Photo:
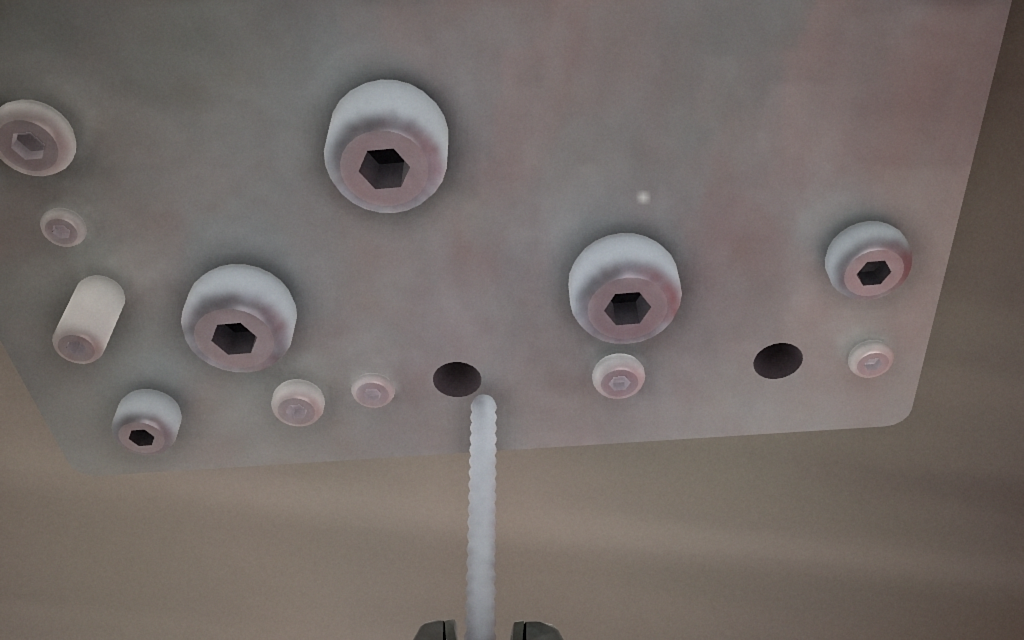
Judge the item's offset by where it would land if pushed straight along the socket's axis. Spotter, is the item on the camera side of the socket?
No
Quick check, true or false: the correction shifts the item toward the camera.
True
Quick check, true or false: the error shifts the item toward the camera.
False
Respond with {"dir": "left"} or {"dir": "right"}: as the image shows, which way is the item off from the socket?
{"dir": "right"}
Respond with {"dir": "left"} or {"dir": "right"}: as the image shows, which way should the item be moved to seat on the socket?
{"dir": "left"}
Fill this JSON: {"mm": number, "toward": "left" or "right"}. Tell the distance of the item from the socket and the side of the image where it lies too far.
{"mm": 3.4, "toward": "right"}
